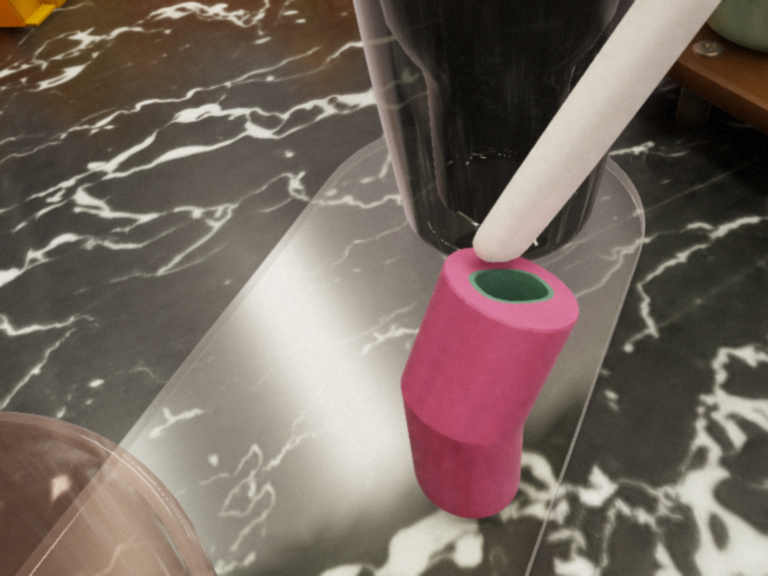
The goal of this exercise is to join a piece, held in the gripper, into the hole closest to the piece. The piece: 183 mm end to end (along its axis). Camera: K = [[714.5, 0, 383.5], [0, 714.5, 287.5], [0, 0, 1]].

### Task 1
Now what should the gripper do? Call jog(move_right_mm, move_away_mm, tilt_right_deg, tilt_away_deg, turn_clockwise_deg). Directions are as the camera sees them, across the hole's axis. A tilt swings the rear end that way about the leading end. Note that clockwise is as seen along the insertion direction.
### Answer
jog(6.4, -3.9, -12, 5, 0)
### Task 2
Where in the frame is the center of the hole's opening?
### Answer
[511, 285]
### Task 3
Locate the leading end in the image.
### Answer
[488, 259]
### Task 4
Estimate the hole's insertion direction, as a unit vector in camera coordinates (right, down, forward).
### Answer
[-0.27, 0.81, 0.51]
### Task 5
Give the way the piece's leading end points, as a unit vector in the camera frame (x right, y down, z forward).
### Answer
[-0.43, 0.68, 0.60]
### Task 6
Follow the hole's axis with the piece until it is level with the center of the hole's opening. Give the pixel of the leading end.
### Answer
[486, 265]
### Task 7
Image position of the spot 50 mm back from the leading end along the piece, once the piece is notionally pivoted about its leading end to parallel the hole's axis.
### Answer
[589, 14]
